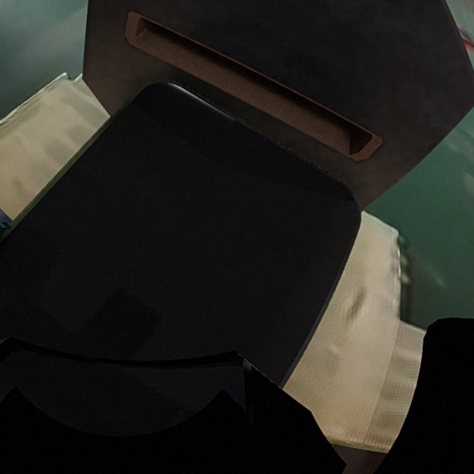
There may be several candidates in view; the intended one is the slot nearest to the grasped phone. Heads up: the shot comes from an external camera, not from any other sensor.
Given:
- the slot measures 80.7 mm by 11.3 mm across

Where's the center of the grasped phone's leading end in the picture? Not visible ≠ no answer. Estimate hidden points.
[260, 139]

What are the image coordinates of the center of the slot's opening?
[252, 87]

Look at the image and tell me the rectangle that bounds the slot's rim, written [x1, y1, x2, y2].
[133, 16, 374, 157]

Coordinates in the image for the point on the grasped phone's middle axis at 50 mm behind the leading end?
[170, 280]

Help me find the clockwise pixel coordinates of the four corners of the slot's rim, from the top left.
[139, 16], [374, 135], [353, 157], [133, 44]

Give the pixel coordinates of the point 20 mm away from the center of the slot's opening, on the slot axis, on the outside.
[231, 131]

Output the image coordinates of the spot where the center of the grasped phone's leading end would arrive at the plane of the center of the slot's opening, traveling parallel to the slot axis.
[265, 127]

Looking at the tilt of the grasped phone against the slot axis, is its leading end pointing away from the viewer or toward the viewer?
Toward

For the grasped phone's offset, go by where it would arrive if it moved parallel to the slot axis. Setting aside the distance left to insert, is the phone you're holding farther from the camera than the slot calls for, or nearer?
Farther

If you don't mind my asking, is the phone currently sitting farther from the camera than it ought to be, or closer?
farther

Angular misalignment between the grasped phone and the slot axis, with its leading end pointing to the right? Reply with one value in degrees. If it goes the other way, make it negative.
6.5

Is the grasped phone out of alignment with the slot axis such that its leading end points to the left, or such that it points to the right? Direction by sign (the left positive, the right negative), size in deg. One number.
-6.5

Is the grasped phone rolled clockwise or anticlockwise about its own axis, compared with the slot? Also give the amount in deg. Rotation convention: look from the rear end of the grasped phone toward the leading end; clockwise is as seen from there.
Anticlockwise, 0.8°

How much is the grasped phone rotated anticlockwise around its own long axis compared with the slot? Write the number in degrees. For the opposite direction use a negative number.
0.8
